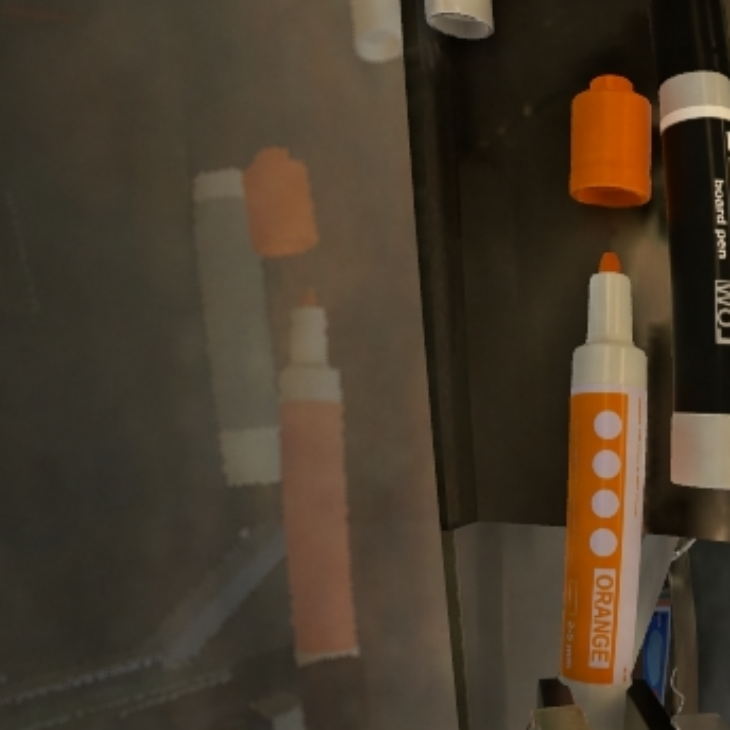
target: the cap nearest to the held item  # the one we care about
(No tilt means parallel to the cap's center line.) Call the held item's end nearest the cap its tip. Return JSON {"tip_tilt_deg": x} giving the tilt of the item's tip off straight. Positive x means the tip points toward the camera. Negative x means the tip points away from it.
{"tip_tilt_deg": -10}
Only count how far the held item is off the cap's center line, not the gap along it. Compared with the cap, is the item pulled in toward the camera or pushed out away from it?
Pushed out
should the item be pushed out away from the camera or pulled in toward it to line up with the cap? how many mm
pulled in toward the camera, 7 mm
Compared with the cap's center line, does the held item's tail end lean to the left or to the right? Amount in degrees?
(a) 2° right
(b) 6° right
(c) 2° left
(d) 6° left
a
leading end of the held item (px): x=610, y=253
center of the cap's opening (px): x=609, y=197
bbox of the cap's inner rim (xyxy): [578, 188, 640, 205]
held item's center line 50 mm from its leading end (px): x=607, y=459
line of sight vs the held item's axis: 68°
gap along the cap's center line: 12 mm
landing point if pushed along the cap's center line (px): x=611, y=205
